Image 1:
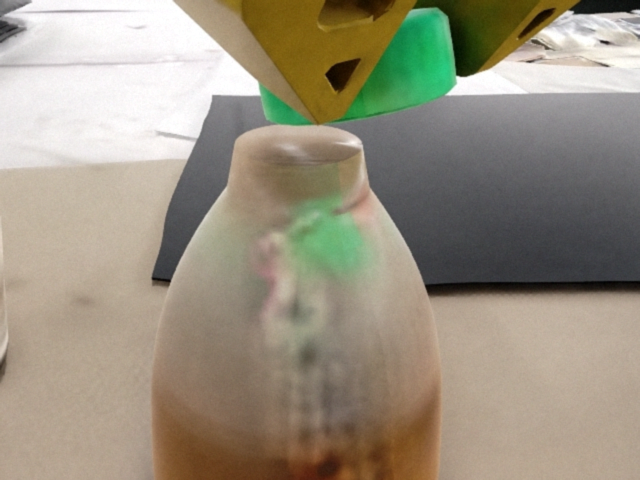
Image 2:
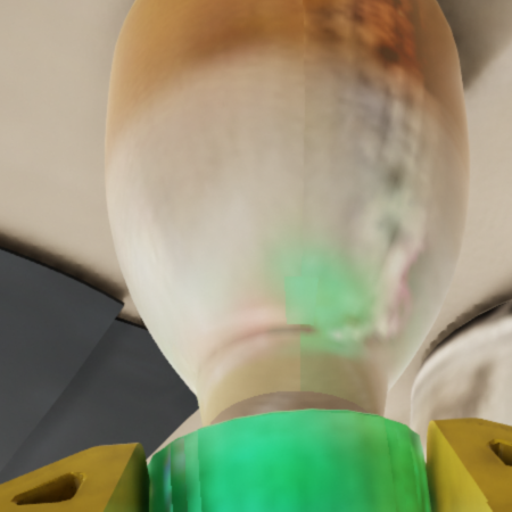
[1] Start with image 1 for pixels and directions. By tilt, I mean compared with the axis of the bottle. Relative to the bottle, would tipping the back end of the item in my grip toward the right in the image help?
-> Yes

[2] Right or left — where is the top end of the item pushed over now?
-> It is pushed over to the left.

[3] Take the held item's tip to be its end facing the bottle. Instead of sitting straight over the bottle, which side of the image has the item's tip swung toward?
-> Right

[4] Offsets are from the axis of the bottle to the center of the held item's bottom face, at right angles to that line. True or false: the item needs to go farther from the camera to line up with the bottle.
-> True

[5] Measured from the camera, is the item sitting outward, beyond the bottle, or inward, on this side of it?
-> Inward

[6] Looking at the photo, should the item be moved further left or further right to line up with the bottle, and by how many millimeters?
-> Further left, 10.6 mm

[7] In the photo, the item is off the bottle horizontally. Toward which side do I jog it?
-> The left side

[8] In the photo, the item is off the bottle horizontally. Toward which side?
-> The right side

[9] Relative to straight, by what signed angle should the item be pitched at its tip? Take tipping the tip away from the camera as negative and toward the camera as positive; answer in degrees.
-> -6°

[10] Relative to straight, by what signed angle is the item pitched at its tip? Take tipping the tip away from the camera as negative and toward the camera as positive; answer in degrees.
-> +6°
